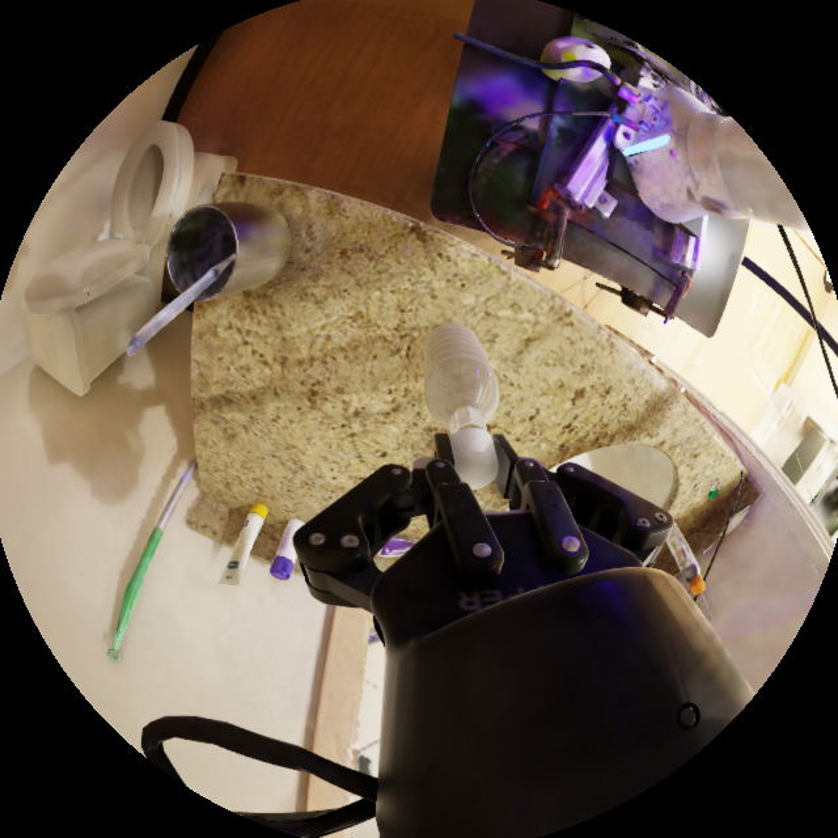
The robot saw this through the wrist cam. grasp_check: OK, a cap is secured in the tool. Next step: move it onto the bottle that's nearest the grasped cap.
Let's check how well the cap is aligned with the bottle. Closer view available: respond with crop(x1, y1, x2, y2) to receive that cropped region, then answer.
crop(410, 390, 550, 530)
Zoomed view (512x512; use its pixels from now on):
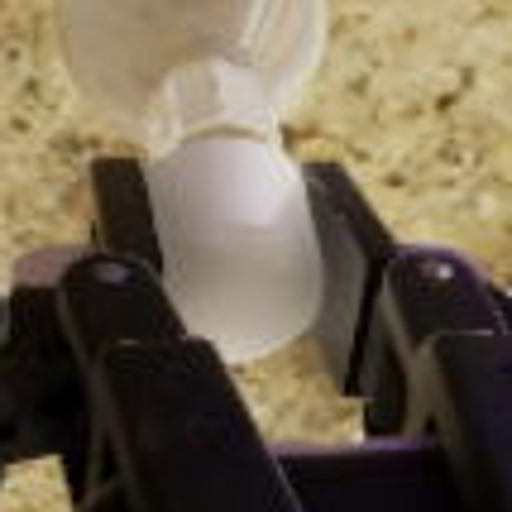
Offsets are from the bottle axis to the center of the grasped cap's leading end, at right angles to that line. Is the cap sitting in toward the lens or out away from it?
in
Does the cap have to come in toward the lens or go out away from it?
out
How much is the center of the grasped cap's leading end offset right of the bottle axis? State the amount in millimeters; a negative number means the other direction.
-2
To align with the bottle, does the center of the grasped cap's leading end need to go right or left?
Right
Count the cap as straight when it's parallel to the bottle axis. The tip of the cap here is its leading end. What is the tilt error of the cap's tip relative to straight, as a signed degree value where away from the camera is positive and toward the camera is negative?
-7°
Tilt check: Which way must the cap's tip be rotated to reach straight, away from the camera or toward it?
The tip must be rotated 7° away from the camera.
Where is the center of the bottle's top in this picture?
[221, 172]
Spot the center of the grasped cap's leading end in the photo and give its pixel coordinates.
[216, 204]
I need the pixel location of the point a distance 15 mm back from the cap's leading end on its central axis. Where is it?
[228, 277]
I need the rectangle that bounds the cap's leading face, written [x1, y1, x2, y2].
[125, 136, 305, 265]
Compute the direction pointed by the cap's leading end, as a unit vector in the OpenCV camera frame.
[-0.01, -0.64, 0.76]
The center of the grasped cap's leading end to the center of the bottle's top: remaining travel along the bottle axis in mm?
14 mm
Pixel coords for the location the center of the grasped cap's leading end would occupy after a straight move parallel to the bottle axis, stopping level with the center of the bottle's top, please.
[207, 152]
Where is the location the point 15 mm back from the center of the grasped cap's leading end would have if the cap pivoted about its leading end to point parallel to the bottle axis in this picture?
[226, 268]
